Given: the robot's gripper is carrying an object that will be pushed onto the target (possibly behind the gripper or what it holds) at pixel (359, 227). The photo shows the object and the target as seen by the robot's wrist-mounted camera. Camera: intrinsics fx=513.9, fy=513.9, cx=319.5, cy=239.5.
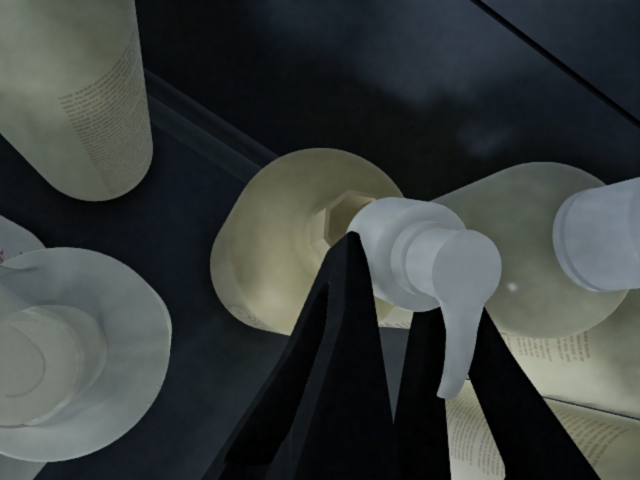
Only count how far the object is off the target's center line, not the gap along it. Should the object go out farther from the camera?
No
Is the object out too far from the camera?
Yes
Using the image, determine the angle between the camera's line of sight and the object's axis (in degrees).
26.3°
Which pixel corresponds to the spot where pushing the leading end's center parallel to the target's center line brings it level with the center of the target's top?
(382, 250)
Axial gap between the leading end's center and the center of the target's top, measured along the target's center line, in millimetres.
6.6 mm
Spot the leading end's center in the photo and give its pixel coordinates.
(390, 247)
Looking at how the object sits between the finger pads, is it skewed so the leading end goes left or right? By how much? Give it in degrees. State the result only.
Right, 1.3°
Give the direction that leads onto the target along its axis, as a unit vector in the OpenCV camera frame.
[-0.27, 0.13, 0.95]
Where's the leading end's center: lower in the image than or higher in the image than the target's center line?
Lower
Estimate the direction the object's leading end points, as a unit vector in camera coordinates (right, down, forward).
[-0.30, -0.12, 0.95]
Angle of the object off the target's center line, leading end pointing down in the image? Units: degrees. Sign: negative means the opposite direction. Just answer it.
-14.2
